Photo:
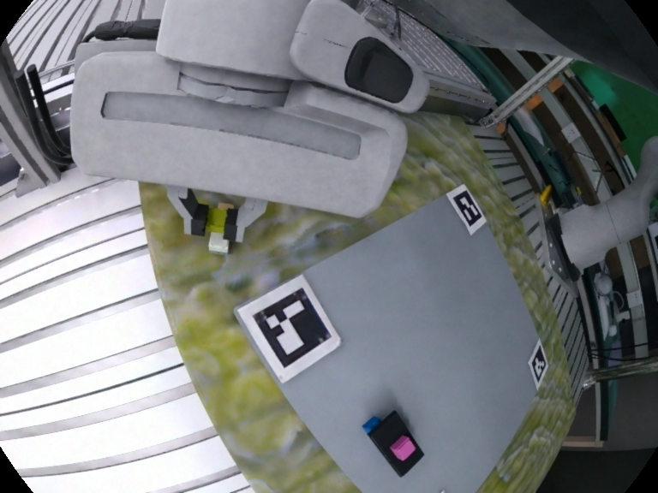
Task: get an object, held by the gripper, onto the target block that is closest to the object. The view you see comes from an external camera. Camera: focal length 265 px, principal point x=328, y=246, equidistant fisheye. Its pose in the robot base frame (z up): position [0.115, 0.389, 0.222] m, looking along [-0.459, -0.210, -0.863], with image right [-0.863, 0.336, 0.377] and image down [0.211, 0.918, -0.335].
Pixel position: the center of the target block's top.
x=220, y=233
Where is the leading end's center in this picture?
x=217, y=223
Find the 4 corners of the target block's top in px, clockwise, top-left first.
x=214, y=219, x=230, y=222, x=226, y=246, x=210, y=244
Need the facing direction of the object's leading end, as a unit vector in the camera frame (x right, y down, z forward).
[-0.37, 0.35, 0.86]
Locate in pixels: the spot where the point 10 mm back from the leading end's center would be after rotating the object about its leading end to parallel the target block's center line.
x=217, y=217
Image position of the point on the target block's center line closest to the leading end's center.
x=220, y=227
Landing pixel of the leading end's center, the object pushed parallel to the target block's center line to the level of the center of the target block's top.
x=217, y=229
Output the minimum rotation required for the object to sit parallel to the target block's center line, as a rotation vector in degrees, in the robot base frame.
[-1, 0, 0]
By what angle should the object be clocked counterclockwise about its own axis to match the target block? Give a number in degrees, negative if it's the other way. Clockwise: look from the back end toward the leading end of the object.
-2
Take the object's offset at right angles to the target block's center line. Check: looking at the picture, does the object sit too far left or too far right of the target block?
Too far left
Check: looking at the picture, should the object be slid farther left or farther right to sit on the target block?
Farther right
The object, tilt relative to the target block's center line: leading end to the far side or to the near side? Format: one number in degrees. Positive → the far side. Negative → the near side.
-1
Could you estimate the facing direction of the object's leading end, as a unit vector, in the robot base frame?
[0.00, 0.02, -1.00]
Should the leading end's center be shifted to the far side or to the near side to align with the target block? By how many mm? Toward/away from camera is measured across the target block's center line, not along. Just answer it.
Near side, 3 mm
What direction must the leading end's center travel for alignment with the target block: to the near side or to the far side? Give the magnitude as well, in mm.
Near side, 3 mm
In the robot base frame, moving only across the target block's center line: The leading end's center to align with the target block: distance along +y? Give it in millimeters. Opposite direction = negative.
+4
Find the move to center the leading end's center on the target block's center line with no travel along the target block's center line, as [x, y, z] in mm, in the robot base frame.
[-2.0, 4.0, 0.0]
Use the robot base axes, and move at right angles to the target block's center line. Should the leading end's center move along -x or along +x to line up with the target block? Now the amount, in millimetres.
-x, 2 mm
